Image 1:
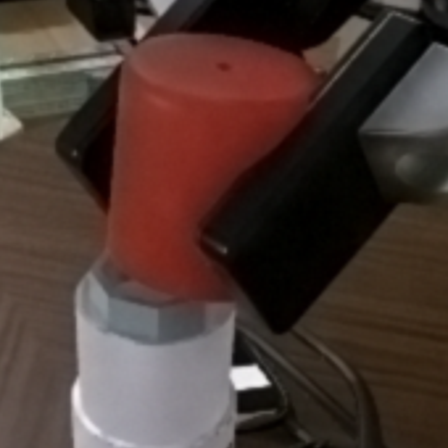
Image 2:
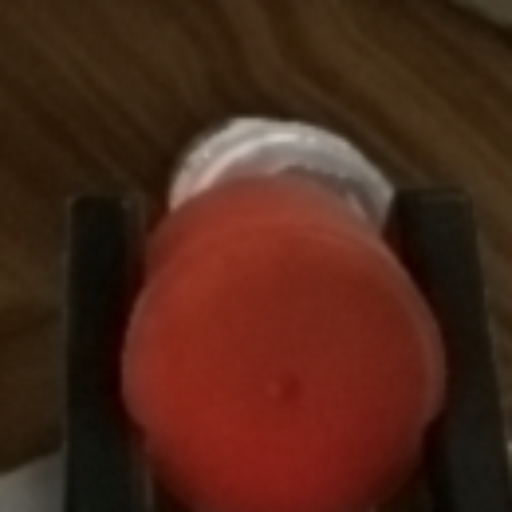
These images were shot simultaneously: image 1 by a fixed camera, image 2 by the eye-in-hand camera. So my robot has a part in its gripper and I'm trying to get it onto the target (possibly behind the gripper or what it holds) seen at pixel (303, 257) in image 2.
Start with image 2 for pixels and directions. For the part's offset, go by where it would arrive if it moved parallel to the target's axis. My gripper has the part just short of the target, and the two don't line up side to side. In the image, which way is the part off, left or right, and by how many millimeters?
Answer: Left, 4.3 mm
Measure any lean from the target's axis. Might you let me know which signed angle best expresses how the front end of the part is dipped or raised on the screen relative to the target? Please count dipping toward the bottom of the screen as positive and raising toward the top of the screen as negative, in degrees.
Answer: -6°
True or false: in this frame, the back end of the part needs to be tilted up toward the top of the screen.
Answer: True
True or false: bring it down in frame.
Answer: False
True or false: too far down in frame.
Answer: True
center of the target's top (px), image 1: [156, 269]
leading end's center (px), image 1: [200, 252]
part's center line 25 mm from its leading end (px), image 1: [225, 77]
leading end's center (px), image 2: [263, 307]
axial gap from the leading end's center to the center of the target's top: 3.4 mm
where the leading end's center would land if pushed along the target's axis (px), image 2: [260, 302]
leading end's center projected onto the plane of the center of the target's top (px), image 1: [199, 272]
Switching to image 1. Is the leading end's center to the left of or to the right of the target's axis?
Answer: right
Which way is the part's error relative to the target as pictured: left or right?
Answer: Right
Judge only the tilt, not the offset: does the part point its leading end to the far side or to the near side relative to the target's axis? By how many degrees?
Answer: near side, 3 deg
